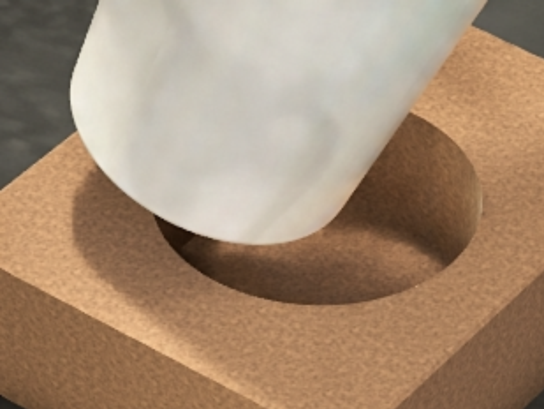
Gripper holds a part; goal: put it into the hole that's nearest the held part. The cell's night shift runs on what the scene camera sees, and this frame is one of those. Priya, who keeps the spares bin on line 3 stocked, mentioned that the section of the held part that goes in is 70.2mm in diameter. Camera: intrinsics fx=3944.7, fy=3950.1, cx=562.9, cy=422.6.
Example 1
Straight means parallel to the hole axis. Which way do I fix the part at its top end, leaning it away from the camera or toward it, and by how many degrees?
Away from the camera, 3°

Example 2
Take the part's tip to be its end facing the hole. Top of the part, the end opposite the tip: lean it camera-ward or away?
Away

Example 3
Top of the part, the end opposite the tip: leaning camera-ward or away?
Camera-ward

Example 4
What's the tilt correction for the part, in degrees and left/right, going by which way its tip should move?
21° right

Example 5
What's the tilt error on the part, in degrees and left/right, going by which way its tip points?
21° left

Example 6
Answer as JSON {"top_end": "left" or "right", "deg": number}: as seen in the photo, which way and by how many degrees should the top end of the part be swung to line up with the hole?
{"top_end": "left", "deg": 21}

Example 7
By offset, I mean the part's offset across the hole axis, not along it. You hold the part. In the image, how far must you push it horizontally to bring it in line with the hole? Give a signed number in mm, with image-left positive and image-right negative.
-24 mm

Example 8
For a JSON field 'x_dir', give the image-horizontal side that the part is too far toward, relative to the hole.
left

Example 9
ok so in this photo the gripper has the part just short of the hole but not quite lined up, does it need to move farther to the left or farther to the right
farther to the right
